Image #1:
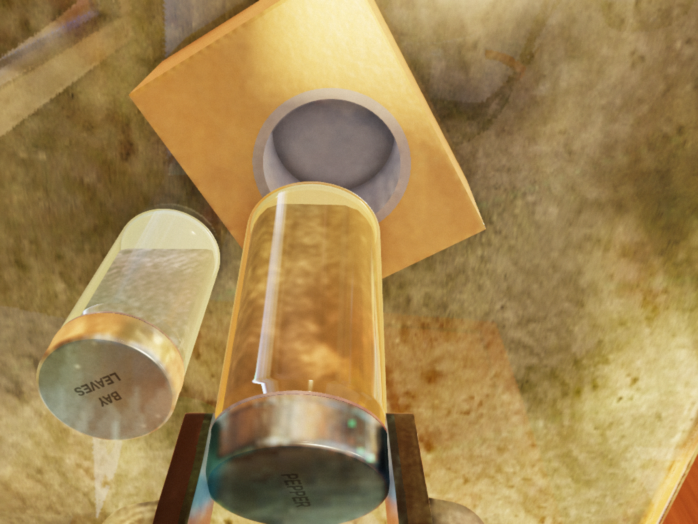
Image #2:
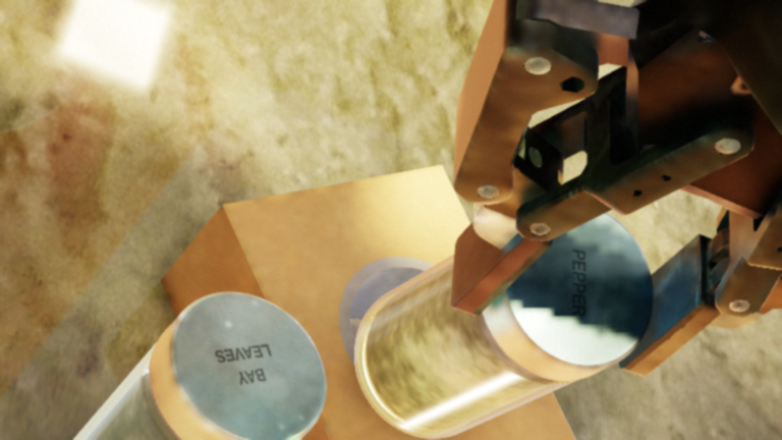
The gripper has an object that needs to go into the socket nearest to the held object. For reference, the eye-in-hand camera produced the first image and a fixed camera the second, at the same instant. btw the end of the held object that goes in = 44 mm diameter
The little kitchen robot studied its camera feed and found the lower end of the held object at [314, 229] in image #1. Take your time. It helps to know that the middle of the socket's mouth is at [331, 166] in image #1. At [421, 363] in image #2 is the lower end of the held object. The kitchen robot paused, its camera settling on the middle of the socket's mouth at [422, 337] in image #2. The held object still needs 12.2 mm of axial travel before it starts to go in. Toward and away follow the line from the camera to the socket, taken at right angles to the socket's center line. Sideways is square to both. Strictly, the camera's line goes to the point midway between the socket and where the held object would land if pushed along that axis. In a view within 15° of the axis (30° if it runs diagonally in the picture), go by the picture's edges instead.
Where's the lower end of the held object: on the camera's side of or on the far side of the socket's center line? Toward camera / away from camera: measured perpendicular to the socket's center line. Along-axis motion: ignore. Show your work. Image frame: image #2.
Image #2: leading end at [421, 363], socket at [422, 337]
Image #1: leading end at [314, 229], socket at [331, 166]
Let g be the gap along the axis, d the offset away from image #2's camera, and s the offset downward in image #2
s ≈ 5.2 mm
In image #2 it looks -5.2 mm out along the axis: 0.66 g + 0.75 d = -5.2
In image #1 it looks 20.9 mm out along the axis: 0.37 g - 0.79 d + 0.49 s = 20.9
Solving: g = 12.1 mm, d = -17.6 mm
Final answer: Camera's side
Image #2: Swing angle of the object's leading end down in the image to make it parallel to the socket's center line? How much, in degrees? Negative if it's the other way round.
8
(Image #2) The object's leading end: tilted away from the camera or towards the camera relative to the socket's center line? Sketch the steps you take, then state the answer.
If it were straight, the object would be seen about 41° from end-on
It's seen about 29° from end-on
Its rear end leans 41 - 29 = 12° towards the camera, so its leading end points away from the camera
Final answer: Away
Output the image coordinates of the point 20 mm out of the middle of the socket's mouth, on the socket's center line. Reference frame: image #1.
[330, 191]
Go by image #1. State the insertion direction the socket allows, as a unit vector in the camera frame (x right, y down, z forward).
[0.00, -0.50, 0.87]
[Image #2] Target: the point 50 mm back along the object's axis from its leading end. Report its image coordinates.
[503, 322]
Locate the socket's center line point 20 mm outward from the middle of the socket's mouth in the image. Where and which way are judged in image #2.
[455, 304]
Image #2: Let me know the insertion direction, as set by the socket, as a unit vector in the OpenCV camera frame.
[-0.46, 0.50, 0.74]
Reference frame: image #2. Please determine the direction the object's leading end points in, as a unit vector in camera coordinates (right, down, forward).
[-0.42, 0.27, 0.87]
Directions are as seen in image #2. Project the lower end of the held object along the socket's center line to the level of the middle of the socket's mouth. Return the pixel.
[402, 383]
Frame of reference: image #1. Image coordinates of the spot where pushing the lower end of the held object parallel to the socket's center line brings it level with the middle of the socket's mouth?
[315, 213]
